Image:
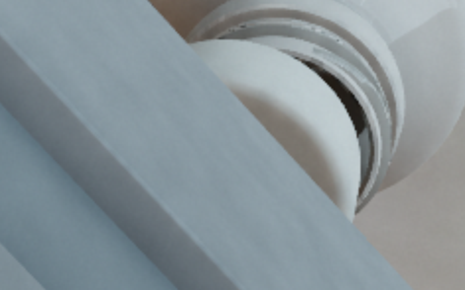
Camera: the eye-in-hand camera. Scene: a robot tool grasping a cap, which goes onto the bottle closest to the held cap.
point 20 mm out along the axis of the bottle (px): (253, 216)
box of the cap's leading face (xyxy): [112, 38, 360, 267]
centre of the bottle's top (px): (272, 146)

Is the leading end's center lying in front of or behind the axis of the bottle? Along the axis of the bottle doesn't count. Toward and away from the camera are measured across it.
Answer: behind
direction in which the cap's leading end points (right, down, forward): [0.18, -0.29, 0.94]

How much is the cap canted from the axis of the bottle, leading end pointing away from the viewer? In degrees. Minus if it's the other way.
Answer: 0
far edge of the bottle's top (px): (243, 234)
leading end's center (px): (233, 156)
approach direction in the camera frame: [0.16, -0.30, 0.94]
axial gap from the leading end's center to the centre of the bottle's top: 3.2 mm
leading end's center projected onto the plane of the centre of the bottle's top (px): (237, 147)
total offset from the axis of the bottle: 5.6 mm
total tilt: 1 degree
